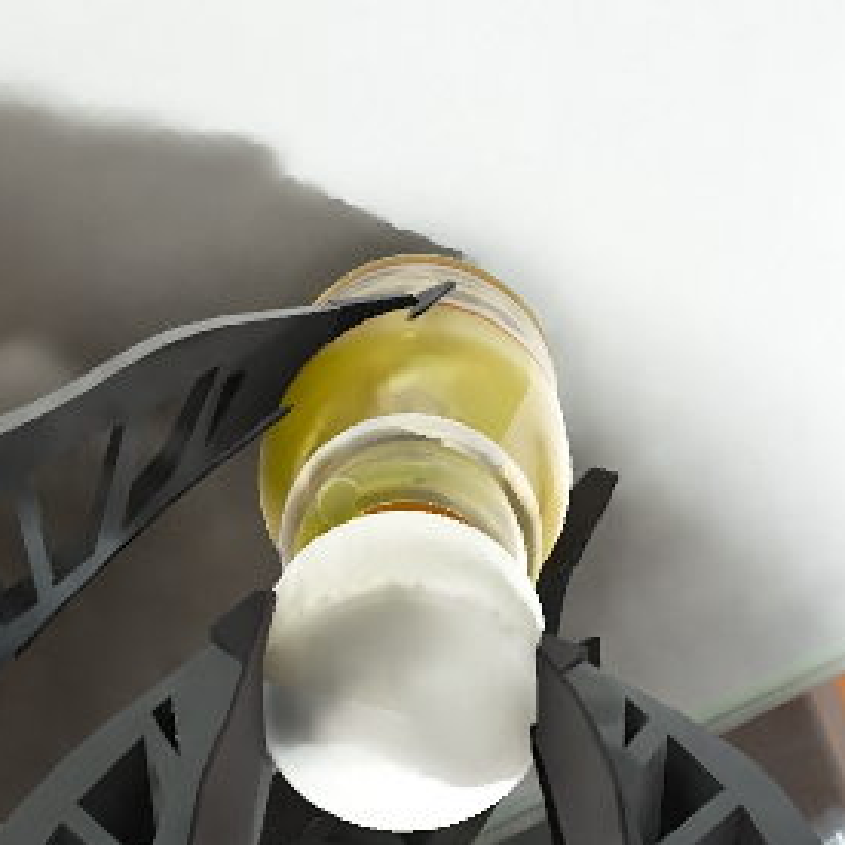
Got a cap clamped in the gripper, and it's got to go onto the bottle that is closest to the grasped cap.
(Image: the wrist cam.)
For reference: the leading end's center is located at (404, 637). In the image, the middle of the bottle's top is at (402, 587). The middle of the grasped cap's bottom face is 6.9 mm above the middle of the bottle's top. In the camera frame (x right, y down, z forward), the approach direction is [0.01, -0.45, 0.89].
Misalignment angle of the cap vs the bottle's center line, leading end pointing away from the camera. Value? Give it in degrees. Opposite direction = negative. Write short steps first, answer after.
If it were straight, the cap would be seen about 25° from end-on
It's seen about 29° from end-on
Its tail end leans 29 - 25 = 4° away from the camera, so its leading end points towards the camera
Answer: -4
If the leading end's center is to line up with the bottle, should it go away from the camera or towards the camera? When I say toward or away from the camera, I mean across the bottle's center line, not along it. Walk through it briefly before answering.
Leading end at (404, 637), bottle at (402, 587)
Gap along the axis ≈ 6.9 mm
Pushed straight on, it lands at (405, 612)
Its miss has a component of 24.1 px away from the camera
Scale that way ≈ 7.93 px/mm
Offset = 24.1 / 7.93 = 3.0 mm
Answer: Towards
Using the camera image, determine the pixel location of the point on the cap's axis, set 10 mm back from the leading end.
(403, 682)
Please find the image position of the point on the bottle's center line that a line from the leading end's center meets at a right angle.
(401, 612)
